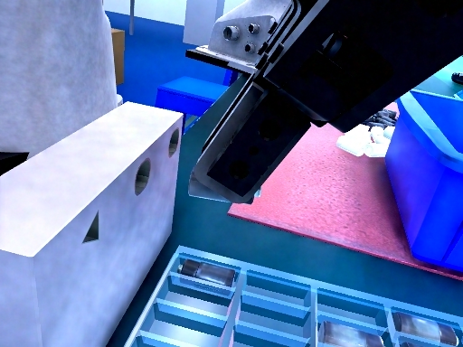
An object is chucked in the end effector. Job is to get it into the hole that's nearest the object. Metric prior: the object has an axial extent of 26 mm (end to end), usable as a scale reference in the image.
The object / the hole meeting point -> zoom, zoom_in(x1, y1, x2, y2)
zoom_in(110, 50, 330, 270)
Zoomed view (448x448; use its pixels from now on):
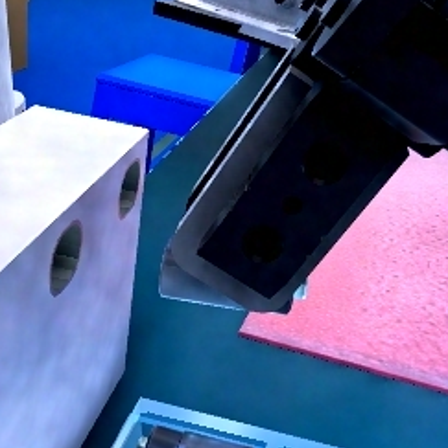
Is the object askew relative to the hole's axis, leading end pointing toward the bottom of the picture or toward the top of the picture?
down
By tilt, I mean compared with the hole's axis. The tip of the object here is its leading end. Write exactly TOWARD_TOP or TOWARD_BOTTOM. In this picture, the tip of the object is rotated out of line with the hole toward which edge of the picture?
TOWARD_BOTTOM
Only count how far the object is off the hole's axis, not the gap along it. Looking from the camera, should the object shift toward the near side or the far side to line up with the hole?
Near side
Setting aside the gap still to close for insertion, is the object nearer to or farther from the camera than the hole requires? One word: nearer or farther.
farther
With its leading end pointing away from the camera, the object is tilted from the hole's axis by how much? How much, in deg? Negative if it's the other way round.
-4
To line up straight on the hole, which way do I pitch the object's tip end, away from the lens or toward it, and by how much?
Away from the lens, 4°
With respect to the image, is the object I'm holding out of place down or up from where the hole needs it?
up
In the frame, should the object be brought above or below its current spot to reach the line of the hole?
Below
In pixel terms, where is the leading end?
(164, 264)
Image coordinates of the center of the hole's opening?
(66, 257)
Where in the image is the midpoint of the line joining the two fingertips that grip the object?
(246, 228)
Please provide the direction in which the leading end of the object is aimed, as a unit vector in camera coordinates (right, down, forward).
[-0.99, -0.16, 0.02]
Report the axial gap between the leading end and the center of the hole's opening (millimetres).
18
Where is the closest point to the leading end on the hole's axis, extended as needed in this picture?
(159, 279)
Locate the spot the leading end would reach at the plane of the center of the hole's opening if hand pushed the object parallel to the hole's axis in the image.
(73, 243)
